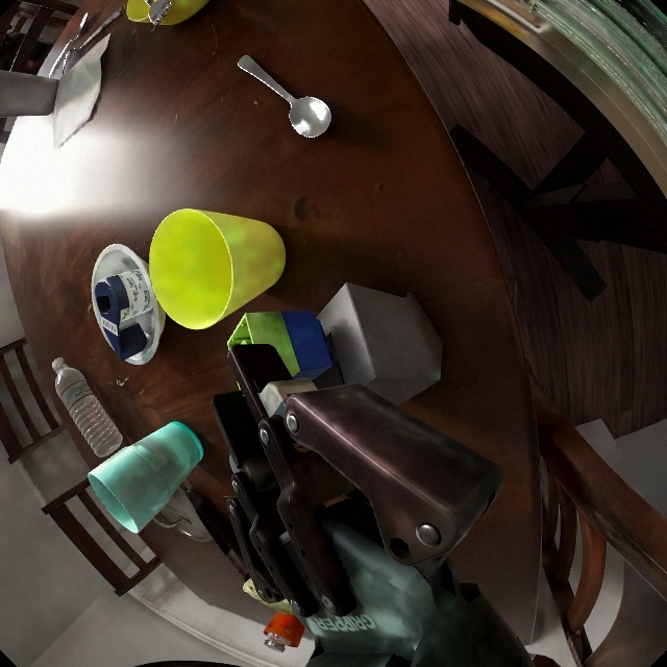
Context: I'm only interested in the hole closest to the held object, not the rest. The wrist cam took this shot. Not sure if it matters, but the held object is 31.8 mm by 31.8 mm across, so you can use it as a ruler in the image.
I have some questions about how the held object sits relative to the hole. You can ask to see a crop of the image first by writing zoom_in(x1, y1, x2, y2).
zoom_in(240, 300, 430, 490)
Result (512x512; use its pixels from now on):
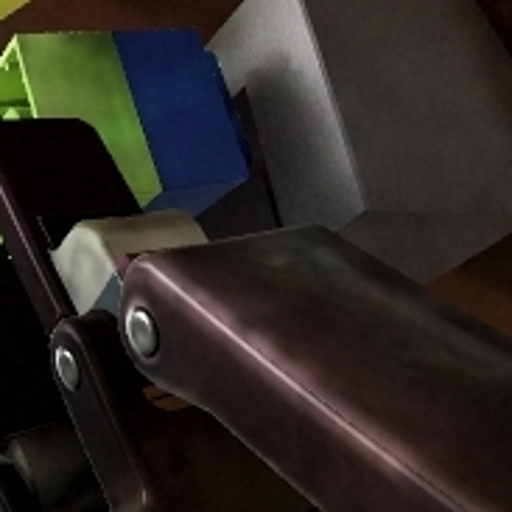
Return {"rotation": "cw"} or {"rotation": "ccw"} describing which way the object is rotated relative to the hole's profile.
{"rotation": "cw"}
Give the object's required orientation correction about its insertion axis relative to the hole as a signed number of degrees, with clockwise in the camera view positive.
-5°
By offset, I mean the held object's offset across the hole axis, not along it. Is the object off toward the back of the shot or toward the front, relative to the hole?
Toward the front
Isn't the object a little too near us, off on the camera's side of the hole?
Yes
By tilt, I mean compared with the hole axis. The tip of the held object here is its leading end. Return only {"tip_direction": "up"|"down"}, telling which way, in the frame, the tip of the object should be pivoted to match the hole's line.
{"tip_direction": "down"}
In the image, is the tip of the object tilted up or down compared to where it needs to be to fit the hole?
up
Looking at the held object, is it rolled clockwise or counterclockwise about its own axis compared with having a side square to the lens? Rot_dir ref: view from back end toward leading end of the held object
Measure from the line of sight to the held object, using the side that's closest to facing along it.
counterclockwise
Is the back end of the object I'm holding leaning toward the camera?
Yes.
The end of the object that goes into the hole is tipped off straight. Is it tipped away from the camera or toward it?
away
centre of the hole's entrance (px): (221, 192)
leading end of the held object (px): (201, 132)
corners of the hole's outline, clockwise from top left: (244, 84), (283, 229), (199, 293), (171, 161)
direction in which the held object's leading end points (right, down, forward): [0.78, -0.07, 0.62]
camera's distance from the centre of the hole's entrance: 18.1 cm
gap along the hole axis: 7.1 mm
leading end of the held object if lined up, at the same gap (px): (192, 190)
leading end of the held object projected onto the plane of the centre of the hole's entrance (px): (230, 135)
